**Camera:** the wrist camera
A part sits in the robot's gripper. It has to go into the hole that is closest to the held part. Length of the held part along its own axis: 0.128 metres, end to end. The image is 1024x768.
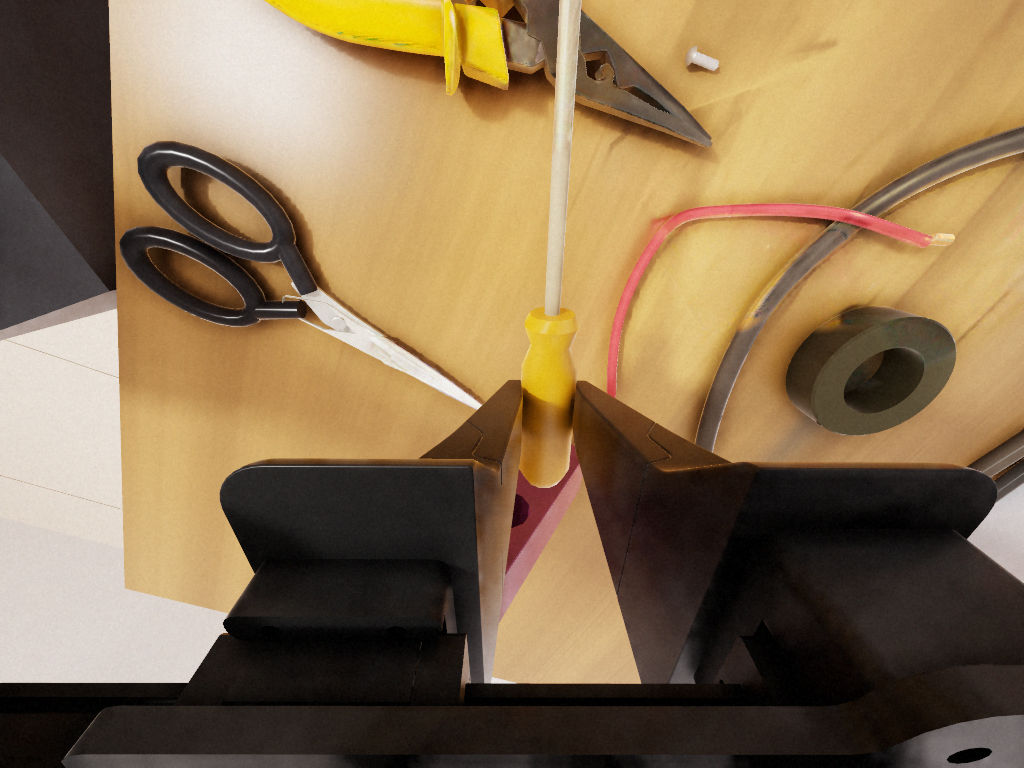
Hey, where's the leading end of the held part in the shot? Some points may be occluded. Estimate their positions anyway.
[542, 477]
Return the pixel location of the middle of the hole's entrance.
[505, 508]
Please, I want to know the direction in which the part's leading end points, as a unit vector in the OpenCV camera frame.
[0.00, 0.87, 0.49]
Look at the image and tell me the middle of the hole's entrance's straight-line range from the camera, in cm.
14.9 cm
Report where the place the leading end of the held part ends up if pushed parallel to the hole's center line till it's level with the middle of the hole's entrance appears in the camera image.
[534, 525]
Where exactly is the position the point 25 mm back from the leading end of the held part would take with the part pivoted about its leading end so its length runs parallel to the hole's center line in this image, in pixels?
[552, 415]
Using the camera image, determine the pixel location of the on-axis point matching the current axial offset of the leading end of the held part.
[510, 460]
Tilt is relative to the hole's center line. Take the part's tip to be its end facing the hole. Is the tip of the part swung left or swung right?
It's swung right.
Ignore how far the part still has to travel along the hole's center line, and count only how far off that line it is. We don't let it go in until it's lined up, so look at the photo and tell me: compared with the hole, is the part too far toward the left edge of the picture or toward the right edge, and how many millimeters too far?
Toward the right edge, 11.9 mm
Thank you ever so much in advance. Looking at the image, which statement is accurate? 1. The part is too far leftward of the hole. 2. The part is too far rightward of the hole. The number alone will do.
2
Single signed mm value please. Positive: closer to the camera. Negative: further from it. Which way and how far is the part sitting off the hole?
6.3
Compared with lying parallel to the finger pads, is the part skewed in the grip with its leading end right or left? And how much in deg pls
0°
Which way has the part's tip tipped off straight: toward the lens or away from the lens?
Away from the lens, by 3°.
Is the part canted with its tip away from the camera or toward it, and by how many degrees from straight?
Tip away from the camera, 3°
